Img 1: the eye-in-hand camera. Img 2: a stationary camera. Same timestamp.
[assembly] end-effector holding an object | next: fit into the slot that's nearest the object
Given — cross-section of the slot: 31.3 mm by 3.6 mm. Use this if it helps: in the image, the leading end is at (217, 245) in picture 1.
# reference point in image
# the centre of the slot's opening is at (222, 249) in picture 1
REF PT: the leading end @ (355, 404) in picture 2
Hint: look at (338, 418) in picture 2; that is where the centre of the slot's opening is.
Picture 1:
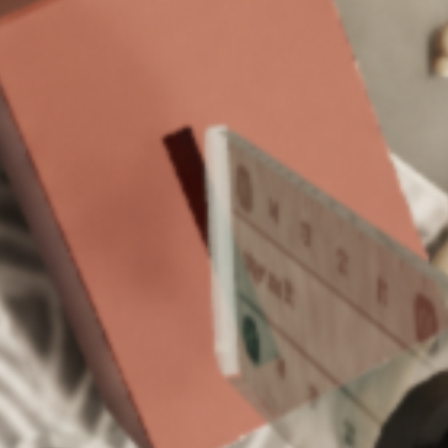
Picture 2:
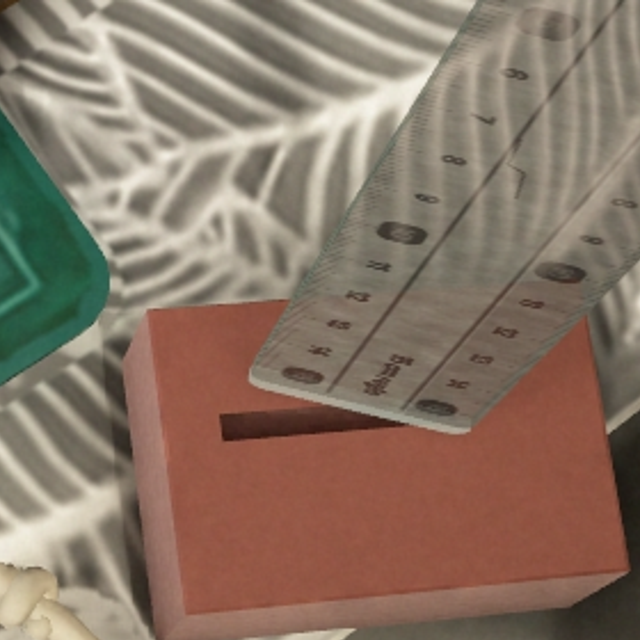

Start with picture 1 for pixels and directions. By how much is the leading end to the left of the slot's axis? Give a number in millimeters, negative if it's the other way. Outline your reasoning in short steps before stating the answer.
Leading end at (217, 245), slot at (222, 249)
Gap along the axis ≈ 2.7 mm
Pushed straight in, it lands at (209, 239)
Its miss has a component of 12.7 px left
Scale that way ≈ 8.09 px/mm
Offset = 12.7 / 8.09 = 1.6 mm
=> +1.6

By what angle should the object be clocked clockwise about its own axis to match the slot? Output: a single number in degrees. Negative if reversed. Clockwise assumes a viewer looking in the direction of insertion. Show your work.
Across its leading end, its midline runs from (209, 246) to (224, 244)
Matched to the slot, that would run from (210, 248) to (224, 242)
So it's rolled about 19° clockwise
=> -19

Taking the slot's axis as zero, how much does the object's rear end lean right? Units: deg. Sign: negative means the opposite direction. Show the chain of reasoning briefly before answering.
Leading end at (217, 245)
30 mm back along its center line: (305, 322)
If it were straight, that would be at (312, 321)
The difference has a component of 7.0 px left
At about 9.19 px/mm, that's 7.0 / 9.19 = 0.8 mm
Its rear end leans asin(0.8 / 30) = 2° that way, so its leading end points right
=> -2

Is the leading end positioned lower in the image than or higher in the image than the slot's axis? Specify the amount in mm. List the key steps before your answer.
Leading end at (217, 245), slot at (222, 249)
Gap along the axis ≈ 2.7 mm
Pushed straight in, it lands at (209, 239)
Its miss has a component of 10.9 px toward the top of the picture
Scale that way ≈ 8.26 px/mm
Offset = 10.9 / 8.26 = 1.3 mm
=> Higher, 1.3 mm
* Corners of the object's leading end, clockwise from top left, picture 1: (203, 126), (218, 124), (230, 361), (215, 364)
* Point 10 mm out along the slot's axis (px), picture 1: (251, 272)
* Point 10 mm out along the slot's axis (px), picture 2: (356, 398)
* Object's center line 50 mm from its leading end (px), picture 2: (459, 274)
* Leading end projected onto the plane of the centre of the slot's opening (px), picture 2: (351, 409)

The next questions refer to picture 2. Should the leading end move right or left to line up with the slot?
Left

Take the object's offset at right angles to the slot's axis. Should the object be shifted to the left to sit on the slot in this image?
Yes
